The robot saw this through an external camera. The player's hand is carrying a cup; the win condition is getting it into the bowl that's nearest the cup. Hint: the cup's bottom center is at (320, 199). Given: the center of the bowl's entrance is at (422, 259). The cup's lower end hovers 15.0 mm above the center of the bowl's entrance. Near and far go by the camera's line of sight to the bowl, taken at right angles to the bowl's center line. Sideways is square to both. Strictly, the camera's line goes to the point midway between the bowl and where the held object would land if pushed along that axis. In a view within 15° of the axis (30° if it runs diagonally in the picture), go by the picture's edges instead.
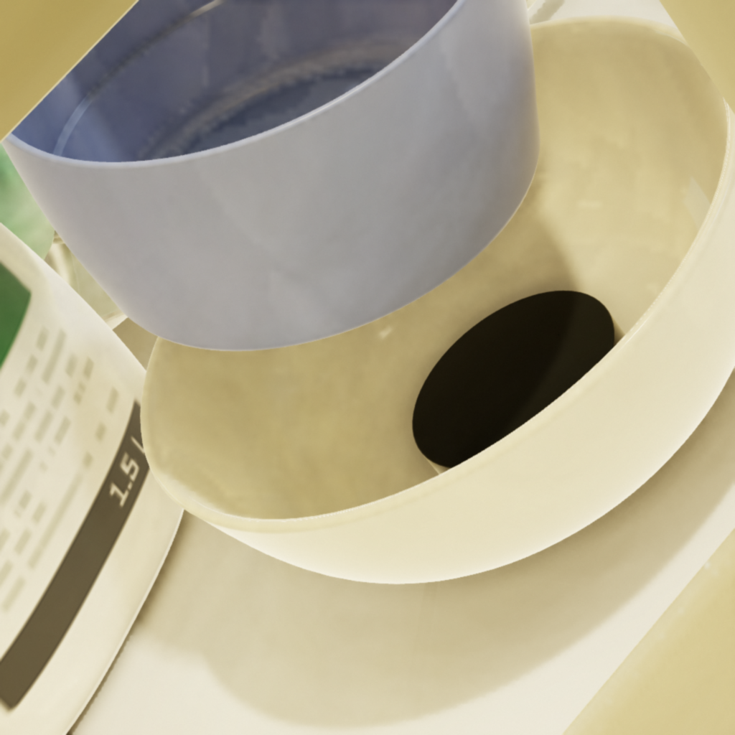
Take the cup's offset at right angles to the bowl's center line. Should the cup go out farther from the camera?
No
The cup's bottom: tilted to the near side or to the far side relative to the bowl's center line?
Far side
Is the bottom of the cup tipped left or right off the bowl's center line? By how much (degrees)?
14° left
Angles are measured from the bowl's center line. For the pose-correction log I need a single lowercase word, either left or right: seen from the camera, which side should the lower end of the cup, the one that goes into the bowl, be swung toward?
right
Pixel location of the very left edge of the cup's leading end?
(116, 304)
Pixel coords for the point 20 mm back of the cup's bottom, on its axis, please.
(289, 122)
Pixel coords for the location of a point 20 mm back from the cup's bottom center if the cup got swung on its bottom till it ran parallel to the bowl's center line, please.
(265, 130)
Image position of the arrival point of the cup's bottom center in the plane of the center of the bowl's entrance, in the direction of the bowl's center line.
(360, 249)
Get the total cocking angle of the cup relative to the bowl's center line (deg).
16
